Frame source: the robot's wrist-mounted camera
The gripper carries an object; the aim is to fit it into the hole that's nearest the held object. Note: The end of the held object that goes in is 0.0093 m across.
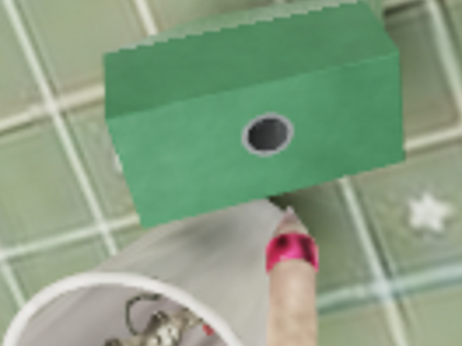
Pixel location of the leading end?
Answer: [289, 208]
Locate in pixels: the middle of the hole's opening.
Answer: [267, 134]
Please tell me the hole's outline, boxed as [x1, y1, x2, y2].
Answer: [246, 117, 288, 151]
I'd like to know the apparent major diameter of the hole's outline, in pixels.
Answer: 42
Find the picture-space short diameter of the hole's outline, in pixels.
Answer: 33
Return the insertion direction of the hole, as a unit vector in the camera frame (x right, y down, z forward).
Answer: [-0.31, -0.53, 0.79]
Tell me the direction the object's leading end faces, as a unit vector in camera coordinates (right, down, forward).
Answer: [-0.09, -0.66, 0.74]
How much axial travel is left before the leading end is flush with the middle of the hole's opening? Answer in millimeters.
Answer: 11.4 mm
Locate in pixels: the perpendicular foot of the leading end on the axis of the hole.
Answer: [277, 162]
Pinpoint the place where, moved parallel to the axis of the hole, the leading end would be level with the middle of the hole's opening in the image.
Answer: [280, 179]
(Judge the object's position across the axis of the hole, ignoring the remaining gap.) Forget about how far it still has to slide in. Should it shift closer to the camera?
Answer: Yes
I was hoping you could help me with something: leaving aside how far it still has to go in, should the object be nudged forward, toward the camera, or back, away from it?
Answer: forward
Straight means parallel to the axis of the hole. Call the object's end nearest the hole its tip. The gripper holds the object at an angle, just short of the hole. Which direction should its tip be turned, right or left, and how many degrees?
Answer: Left, 13.8 degrees
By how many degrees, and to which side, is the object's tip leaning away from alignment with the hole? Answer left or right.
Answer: 13.8 degrees, right
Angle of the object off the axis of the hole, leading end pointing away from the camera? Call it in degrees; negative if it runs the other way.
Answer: -5.8
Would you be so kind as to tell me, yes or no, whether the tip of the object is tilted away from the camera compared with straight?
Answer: No
